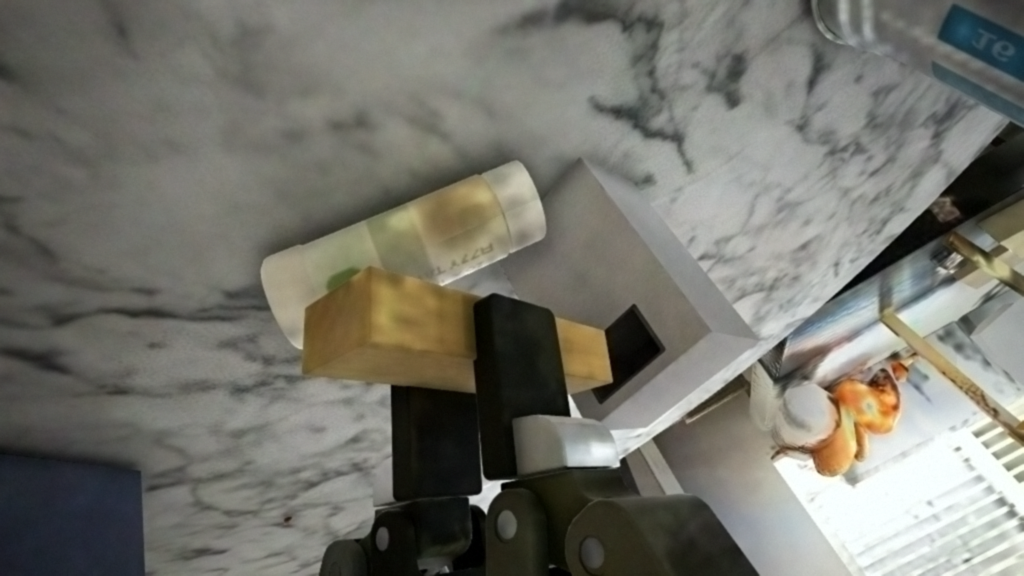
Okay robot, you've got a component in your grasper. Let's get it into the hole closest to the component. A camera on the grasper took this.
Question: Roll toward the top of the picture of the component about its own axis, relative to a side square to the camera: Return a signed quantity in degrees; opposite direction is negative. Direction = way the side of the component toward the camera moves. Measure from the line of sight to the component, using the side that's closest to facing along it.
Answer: +23
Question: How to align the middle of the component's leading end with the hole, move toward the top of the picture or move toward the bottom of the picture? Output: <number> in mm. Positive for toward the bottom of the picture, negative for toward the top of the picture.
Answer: -4.8
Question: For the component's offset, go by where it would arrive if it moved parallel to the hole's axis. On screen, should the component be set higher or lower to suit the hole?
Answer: higher
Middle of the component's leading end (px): (573, 367)
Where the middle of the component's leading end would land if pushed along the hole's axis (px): (632, 370)
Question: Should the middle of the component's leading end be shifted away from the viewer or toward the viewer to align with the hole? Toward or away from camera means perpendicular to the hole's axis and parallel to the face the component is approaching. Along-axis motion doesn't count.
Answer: Away
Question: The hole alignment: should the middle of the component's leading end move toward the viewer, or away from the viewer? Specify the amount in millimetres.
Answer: 6.1 mm away
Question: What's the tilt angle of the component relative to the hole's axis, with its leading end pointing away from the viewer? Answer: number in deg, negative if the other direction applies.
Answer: 0
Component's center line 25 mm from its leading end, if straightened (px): (511, 363)
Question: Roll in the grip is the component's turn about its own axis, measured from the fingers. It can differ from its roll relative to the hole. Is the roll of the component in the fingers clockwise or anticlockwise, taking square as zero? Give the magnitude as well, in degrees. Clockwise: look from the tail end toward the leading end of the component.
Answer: 1° clockwise
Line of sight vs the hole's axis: 34°
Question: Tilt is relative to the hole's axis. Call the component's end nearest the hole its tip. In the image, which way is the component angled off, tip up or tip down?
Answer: Tip down
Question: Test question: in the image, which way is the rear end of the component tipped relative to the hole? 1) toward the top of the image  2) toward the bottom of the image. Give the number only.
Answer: 1
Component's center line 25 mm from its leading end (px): (512, 355)
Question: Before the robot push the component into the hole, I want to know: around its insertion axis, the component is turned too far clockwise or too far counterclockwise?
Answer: Too far clockwise
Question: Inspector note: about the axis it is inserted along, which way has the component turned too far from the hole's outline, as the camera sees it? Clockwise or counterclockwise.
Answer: clockwise
